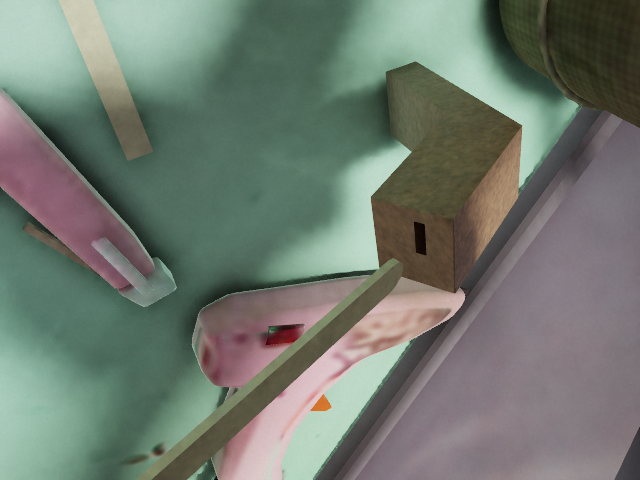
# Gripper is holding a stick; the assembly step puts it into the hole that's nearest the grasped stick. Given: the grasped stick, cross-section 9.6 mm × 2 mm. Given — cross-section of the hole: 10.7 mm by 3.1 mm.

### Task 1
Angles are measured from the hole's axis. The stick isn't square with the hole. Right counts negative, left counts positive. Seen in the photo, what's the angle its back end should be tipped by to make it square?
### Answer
-8°
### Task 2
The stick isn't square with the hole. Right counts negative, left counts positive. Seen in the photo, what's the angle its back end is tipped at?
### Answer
8°
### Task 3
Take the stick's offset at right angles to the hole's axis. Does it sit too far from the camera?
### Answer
No.
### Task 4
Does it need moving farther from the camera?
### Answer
Yes.
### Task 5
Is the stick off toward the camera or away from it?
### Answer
toward
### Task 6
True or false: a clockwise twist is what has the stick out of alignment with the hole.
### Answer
True
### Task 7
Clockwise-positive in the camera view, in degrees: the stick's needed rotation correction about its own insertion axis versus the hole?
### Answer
-10°
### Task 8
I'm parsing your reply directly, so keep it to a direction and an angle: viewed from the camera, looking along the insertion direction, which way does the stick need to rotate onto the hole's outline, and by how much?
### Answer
counterclockwise 10°
